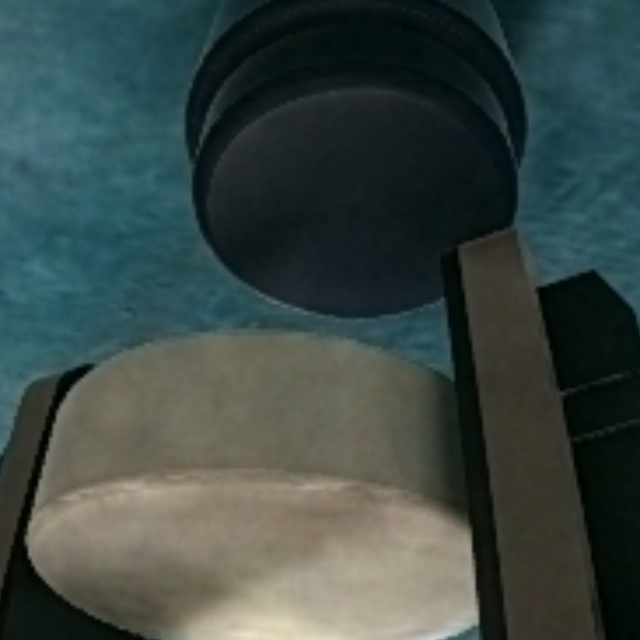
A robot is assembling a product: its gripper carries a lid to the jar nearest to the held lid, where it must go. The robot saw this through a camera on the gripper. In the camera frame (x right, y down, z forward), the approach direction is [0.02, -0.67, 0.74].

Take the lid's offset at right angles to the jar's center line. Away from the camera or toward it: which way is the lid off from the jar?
away
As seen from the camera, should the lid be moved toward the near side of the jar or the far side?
near
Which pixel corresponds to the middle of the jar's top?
x=355, y=216
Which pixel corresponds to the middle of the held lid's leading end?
x=277, y=468
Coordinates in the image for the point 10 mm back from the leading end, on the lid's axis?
x=271, y=570
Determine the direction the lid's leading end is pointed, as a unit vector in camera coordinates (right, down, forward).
[0.01, -0.68, 0.74]
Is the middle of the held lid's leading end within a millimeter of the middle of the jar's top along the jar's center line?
no
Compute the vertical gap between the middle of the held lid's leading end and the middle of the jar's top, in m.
0.0249 m
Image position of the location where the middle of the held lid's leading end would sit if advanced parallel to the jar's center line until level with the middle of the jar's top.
x=293, y=271
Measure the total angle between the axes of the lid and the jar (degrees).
1°
